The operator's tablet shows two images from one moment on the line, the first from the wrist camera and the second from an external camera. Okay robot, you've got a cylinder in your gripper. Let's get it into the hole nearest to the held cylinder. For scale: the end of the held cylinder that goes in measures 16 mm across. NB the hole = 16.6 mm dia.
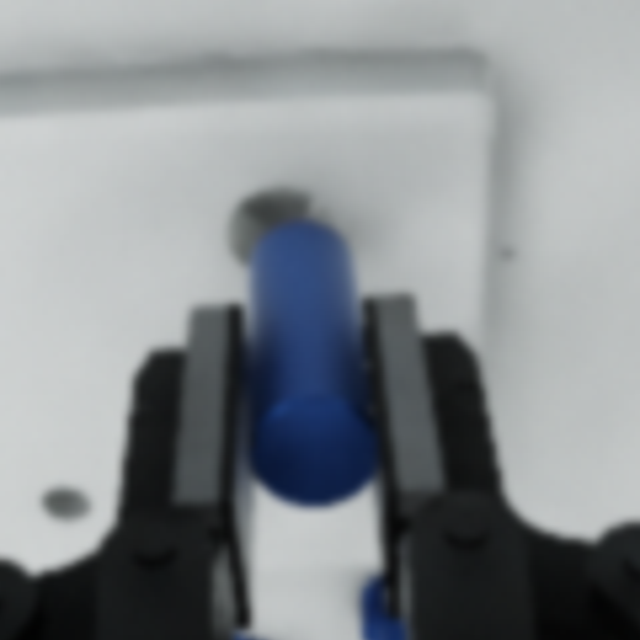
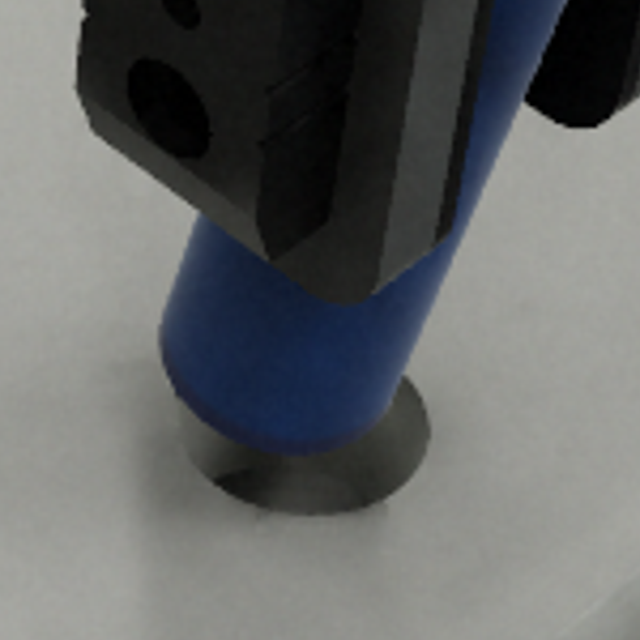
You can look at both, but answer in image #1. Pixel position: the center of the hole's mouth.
[281, 234]

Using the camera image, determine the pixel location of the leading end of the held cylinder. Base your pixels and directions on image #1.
[301, 267]

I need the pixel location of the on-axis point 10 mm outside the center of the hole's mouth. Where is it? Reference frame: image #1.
[281, 275]

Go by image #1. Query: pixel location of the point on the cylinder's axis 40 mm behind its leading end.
[310, 410]

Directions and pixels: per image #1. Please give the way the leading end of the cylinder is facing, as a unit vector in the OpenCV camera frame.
[-0.09, -0.52, 0.85]

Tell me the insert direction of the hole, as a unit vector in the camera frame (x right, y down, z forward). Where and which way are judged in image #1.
[-0.07, -0.69, 0.72]

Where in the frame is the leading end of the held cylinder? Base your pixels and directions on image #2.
[277, 356]

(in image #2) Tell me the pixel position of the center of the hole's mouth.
[302, 419]

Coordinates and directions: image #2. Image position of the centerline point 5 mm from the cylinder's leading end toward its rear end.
[294, 312]

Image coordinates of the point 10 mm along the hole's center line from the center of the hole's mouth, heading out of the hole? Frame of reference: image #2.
[316, 314]

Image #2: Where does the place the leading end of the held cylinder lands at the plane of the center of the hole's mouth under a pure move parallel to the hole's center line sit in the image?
[266, 437]

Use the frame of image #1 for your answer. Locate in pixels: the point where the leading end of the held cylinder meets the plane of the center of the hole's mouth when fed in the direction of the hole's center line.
[300, 235]

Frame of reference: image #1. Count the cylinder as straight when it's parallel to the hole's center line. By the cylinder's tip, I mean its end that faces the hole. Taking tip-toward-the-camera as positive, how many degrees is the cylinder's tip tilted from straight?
-12.1 degrees

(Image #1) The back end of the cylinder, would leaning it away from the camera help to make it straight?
Yes
